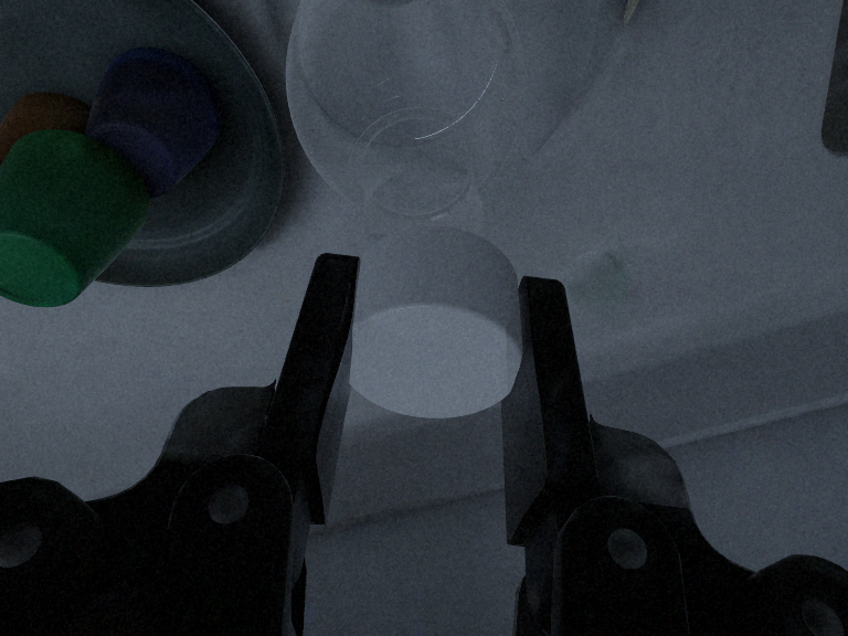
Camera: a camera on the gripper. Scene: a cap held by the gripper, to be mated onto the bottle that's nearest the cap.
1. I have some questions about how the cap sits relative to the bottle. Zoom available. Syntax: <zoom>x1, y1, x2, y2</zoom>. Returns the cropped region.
<zoom>140, 0, 620, 480</zoom>
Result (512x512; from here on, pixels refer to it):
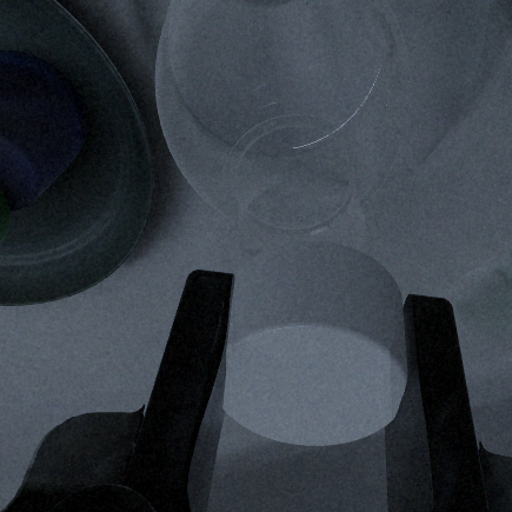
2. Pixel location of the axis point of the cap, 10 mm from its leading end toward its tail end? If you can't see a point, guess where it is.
(311, 355)
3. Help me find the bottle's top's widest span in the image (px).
149
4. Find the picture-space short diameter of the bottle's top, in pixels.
130
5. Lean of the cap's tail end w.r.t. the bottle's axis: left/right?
left
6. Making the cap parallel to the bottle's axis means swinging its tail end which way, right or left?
right
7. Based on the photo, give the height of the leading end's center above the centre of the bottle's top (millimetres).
42
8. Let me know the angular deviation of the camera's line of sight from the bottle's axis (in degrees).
31
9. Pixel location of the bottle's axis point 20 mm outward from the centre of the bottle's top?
(303, 243)
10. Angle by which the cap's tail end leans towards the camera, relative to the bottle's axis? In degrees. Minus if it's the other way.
-1
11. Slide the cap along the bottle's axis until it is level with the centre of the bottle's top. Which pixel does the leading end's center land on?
(297, 181)
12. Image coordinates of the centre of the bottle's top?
(296, 190)
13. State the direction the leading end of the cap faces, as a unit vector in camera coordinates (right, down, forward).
[0.06, -0.74, 0.68]
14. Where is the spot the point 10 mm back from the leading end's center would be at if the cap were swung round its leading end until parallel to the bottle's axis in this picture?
(320, 353)
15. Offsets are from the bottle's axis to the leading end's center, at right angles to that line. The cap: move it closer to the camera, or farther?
Farther
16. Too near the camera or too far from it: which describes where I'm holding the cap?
Too near the camera.
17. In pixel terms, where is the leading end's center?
(314, 310)
